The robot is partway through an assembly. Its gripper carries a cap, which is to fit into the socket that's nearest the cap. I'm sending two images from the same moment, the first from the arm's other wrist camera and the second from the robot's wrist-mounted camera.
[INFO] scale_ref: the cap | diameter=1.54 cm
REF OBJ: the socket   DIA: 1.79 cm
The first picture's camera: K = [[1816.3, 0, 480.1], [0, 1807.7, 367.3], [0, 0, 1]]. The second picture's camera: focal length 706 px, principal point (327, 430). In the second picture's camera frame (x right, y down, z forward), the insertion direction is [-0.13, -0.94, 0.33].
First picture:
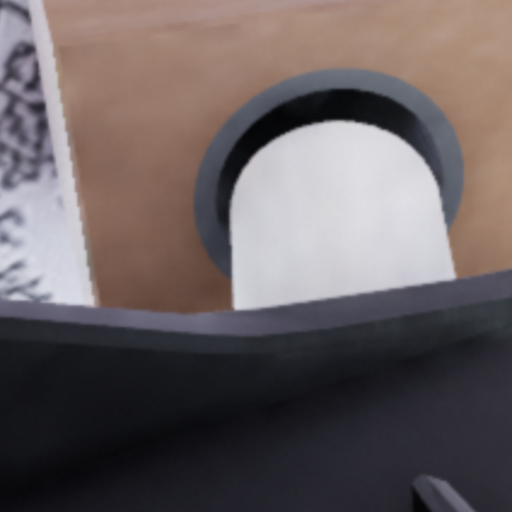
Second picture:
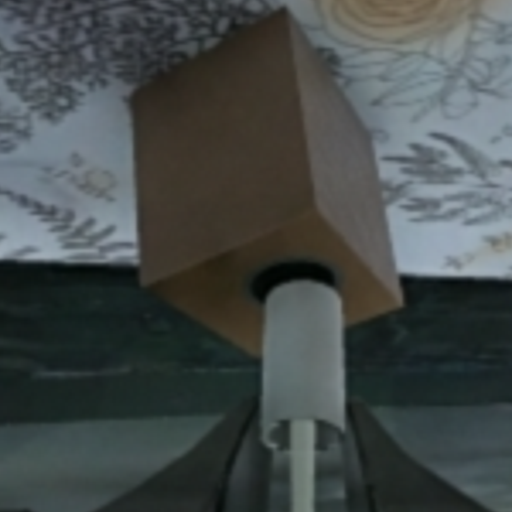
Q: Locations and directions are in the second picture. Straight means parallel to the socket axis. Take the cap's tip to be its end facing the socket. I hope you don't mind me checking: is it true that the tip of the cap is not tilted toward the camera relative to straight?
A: Yes
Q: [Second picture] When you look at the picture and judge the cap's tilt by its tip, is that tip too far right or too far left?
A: The tip is too far right.
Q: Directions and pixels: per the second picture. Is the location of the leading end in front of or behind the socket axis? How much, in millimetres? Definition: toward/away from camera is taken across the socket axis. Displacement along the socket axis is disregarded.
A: in front, 2 mm
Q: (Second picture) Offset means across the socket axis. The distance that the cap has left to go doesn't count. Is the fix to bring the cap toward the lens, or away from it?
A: Away from the lens, 2 mm.
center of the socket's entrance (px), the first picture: (331, 193)
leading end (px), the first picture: (335, 204)
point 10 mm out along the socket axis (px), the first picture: (362, 261)
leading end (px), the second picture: (303, 302)
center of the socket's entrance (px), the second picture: (293, 285)
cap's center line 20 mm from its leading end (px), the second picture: (303, 387)
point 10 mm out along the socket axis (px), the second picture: (298, 327)
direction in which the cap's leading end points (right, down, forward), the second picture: [-0.01, -0.90, 0.44]
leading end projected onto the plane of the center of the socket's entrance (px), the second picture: (300, 280)
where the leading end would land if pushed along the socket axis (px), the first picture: (319, 170)
